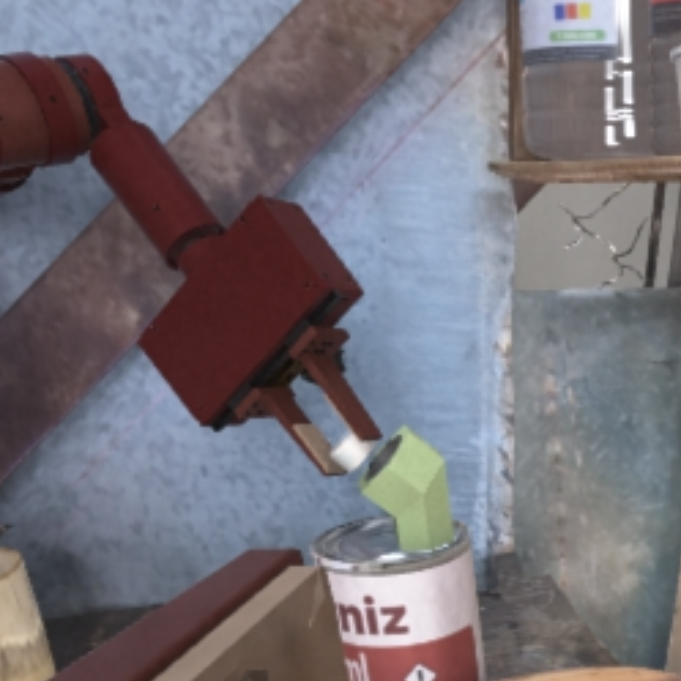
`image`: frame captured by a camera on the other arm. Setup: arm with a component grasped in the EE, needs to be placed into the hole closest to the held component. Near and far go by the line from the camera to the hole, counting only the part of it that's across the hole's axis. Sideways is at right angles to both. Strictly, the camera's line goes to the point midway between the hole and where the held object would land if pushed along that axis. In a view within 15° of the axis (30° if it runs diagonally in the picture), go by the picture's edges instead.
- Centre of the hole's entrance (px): (383, 458)
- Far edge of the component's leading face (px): (361, 454)
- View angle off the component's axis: 84 deg
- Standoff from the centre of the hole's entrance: 7.2 mm
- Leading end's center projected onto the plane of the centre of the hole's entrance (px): (372, 462)
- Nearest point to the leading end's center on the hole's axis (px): (374, 451)
